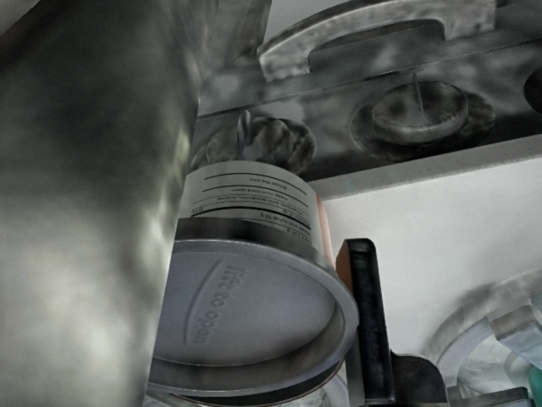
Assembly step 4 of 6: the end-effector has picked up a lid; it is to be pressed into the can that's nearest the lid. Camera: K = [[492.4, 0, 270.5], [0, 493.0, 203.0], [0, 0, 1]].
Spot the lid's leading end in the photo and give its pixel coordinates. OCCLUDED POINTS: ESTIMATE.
(213, 304)
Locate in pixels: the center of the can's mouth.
(238, 353)
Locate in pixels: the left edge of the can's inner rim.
(133, 349)
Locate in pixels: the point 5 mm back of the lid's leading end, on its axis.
(212, 322)
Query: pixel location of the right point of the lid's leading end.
(339, 307)
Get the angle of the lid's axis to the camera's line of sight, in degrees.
57.1
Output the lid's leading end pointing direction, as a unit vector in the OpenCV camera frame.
[-0.03, -0.71, 0.70]
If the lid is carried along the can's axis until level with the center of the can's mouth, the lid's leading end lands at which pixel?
(216, 272)
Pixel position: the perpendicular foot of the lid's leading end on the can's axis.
(237, 383)
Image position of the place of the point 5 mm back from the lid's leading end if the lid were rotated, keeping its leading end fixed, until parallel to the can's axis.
(212, 321)
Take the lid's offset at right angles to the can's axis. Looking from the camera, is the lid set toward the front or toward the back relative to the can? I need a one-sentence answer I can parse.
It is set toward the front.
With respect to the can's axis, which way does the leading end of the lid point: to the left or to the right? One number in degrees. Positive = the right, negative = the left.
-1.0
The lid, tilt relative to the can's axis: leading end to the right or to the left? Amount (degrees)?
1.0° left
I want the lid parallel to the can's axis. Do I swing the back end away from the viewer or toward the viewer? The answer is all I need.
Toward
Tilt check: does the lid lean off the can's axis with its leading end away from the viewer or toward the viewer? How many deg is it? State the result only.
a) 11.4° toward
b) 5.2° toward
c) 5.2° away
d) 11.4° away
b
